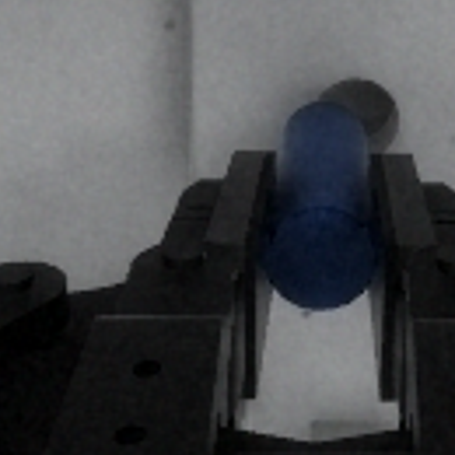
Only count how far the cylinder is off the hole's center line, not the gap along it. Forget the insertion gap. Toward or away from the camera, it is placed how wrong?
Too far away from the camera

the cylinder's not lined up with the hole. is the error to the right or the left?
to the left

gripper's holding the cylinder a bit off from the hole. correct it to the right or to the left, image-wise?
to the right

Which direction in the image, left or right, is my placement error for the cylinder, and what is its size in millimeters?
Left, 6.2 mm
